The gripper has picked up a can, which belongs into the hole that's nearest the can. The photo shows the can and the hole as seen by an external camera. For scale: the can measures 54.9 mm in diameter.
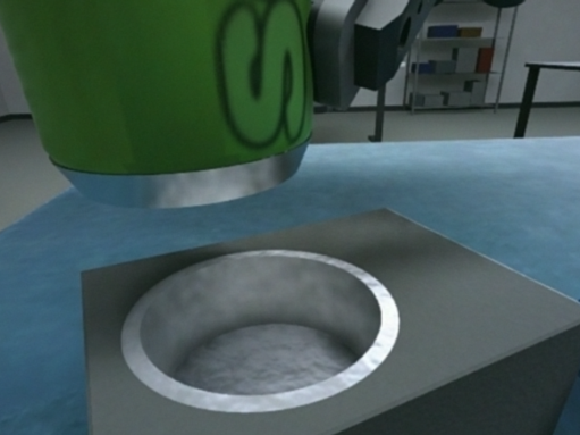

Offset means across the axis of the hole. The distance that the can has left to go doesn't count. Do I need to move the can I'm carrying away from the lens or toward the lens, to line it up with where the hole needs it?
I need to move it toward the lens.
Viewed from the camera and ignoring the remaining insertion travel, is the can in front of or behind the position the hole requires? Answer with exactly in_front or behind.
behind
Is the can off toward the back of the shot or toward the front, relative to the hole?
Toward the back
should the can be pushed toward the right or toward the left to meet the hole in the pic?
toward the right
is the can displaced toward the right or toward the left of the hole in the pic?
toward the left
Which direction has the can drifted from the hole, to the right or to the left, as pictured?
It has drifted to the left.
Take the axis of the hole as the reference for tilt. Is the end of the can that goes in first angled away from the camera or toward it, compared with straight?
away
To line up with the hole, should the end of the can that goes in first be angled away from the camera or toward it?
toward
